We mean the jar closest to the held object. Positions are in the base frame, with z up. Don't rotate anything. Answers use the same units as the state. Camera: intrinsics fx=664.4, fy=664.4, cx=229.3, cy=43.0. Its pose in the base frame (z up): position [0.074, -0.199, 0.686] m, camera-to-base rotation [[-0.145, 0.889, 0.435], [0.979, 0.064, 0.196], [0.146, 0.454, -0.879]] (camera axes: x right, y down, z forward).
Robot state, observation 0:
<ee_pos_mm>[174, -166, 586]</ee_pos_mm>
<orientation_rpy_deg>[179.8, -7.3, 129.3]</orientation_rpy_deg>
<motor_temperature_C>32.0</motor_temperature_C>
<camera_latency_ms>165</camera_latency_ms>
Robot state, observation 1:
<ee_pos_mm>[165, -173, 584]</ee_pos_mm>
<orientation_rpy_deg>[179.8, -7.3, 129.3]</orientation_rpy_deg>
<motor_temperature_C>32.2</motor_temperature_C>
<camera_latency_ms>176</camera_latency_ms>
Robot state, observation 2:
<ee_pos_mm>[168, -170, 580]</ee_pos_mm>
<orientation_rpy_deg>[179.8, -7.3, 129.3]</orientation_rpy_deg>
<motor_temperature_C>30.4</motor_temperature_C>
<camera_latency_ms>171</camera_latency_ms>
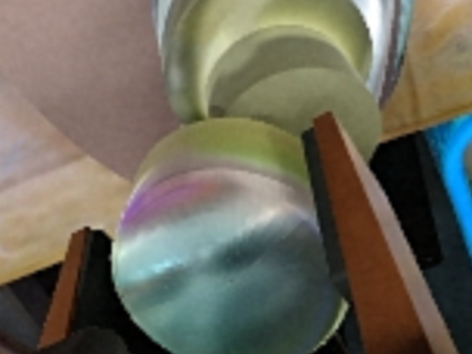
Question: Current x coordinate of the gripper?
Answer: 168
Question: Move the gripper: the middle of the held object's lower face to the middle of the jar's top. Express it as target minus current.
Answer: [-15, 13, -8]
